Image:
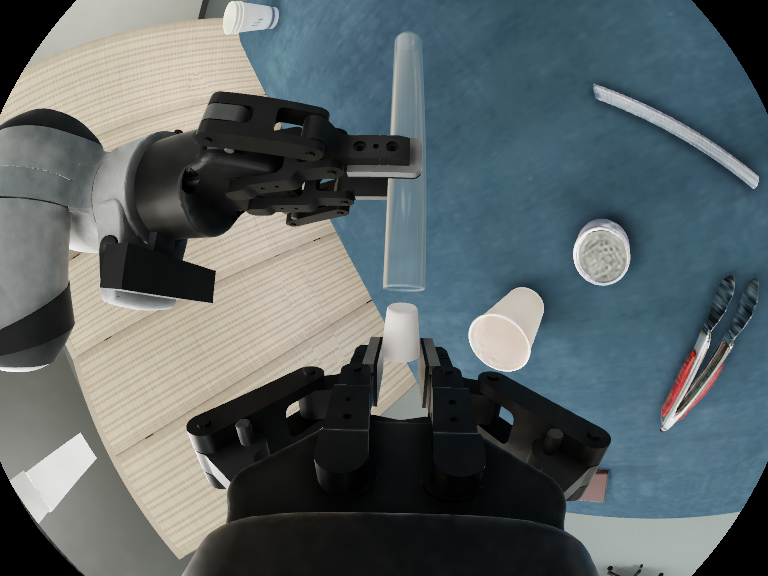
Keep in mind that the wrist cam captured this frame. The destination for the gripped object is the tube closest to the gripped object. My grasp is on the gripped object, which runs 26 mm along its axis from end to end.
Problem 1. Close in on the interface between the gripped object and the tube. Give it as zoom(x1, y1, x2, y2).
zoom(340, 270, 450, 380)
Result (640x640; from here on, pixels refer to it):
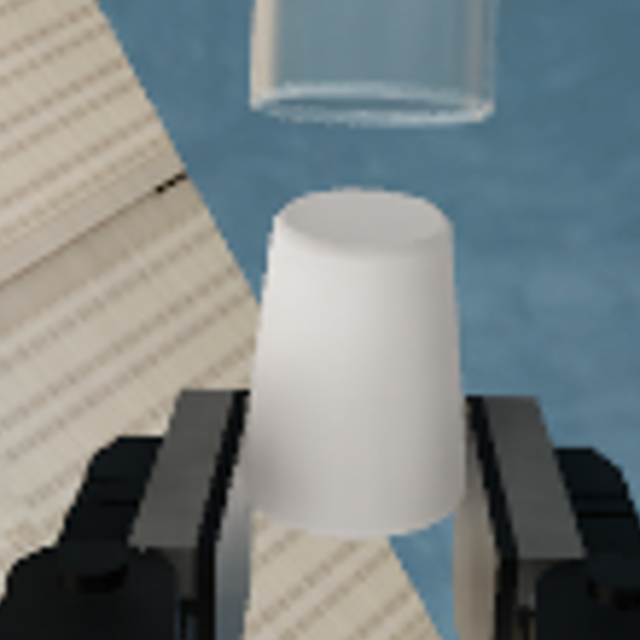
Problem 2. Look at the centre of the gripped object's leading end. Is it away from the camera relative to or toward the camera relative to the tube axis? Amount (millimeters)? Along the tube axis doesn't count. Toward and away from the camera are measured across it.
Can't tell exactly from this view: somewhere between 14.0 mm toward and 4.0 mm away. A closer look or another angle would help.
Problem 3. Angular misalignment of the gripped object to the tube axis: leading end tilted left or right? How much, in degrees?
left, 0.2°
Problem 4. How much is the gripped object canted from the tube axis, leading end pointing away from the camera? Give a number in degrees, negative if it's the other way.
-23.5
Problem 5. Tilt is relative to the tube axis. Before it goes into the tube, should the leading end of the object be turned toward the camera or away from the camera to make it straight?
away
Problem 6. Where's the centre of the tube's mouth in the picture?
(371, 112)
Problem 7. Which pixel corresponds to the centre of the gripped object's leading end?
(362, 216)
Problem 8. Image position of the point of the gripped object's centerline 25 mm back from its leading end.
(353, 472)
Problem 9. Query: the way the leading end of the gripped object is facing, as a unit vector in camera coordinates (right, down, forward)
[0.01, -0.96, -0.28]
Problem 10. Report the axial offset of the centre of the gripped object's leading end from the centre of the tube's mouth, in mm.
8.9 mm
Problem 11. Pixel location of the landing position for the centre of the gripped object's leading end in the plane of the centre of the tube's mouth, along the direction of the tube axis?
(366, 113)
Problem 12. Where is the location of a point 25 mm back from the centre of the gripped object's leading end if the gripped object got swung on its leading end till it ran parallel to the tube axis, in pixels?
(350, 507)
